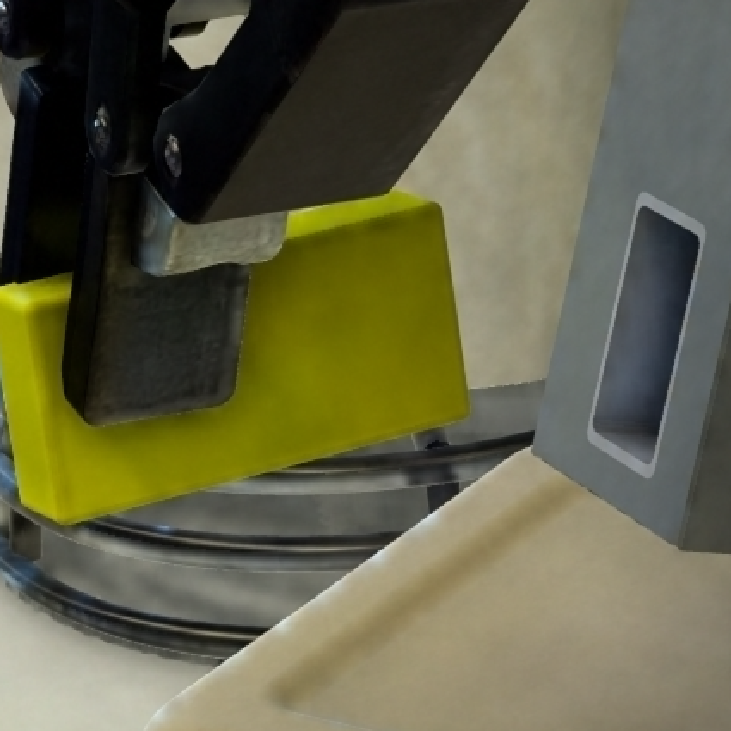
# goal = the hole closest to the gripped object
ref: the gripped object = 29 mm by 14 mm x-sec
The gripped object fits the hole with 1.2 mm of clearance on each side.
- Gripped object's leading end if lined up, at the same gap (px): (439, 318)
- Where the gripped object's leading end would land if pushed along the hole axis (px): (642, 318)
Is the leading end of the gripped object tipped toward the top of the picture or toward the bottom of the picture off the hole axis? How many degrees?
Up, 17 degrees
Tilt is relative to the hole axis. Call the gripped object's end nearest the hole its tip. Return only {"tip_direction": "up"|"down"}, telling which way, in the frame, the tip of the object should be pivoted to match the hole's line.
{"tip_direction": "down"}
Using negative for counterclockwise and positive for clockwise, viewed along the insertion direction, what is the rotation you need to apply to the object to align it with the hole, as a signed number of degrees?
+8°
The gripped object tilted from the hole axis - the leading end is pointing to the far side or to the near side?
Near side
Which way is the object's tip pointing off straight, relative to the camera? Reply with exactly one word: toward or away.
toward
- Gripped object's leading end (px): (435, 302)
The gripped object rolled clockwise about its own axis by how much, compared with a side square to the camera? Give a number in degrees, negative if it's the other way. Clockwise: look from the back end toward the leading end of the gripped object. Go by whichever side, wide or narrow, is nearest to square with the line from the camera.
+15
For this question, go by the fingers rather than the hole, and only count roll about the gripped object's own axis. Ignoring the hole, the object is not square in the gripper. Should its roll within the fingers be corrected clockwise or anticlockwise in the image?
Clockwise
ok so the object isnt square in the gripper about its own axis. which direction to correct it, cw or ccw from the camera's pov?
cw
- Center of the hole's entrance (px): (645, 334)
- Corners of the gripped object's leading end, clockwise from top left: (396, 186), (444, 201), (475, 419), (426, 400)
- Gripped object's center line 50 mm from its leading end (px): (83, 392)
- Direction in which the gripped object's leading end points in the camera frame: [0.89, -0.23, 0.40]
